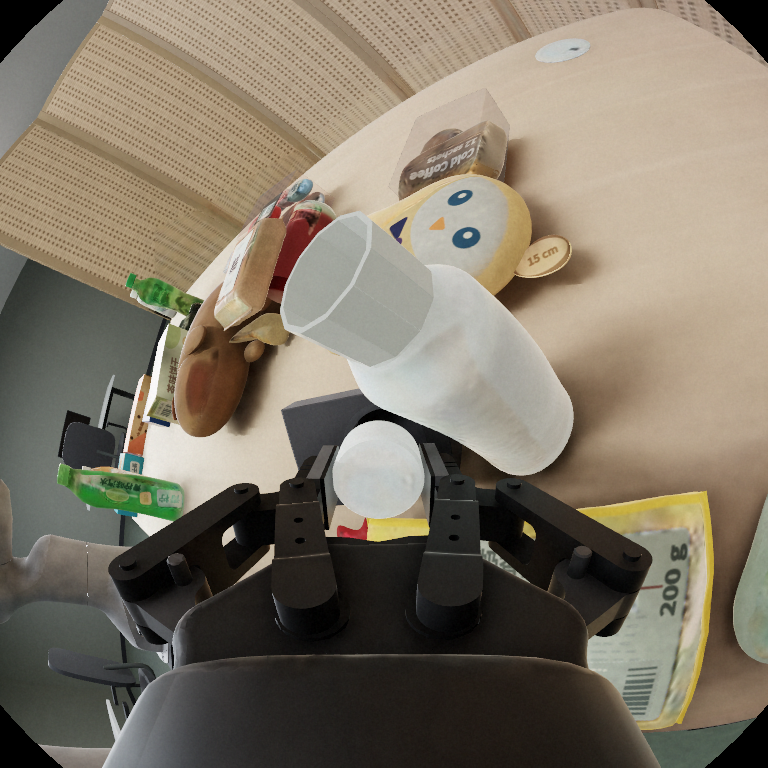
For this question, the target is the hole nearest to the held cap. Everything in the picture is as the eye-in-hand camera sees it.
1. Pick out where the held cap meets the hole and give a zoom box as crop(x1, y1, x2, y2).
crop(330, 360, 490, 520)
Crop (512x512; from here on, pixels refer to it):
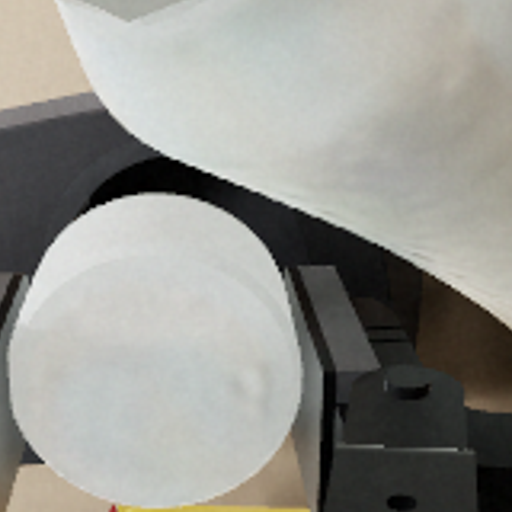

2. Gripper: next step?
Tilt the held cap's rear end 6° left, pivoting on its leading end. Move the held cap 1.9 mm right and 2.6 mm toward the camera. Then guide it straight in.

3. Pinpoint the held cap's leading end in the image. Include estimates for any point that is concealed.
(158, 314)

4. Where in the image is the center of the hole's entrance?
(185, 276)

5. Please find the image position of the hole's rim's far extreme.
(149, 382)

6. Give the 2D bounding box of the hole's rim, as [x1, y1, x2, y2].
[63, 155, 309, 388]

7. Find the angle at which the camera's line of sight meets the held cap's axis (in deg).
22°

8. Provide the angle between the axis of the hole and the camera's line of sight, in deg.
21°

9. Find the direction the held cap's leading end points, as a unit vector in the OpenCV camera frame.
[0.02, -0.17, 0.99]

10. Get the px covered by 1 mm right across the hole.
6.5

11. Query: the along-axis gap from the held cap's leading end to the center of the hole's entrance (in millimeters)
11.5 mm

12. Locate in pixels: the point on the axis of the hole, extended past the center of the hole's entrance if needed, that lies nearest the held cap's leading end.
(176, 302)

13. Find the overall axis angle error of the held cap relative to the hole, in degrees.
6°
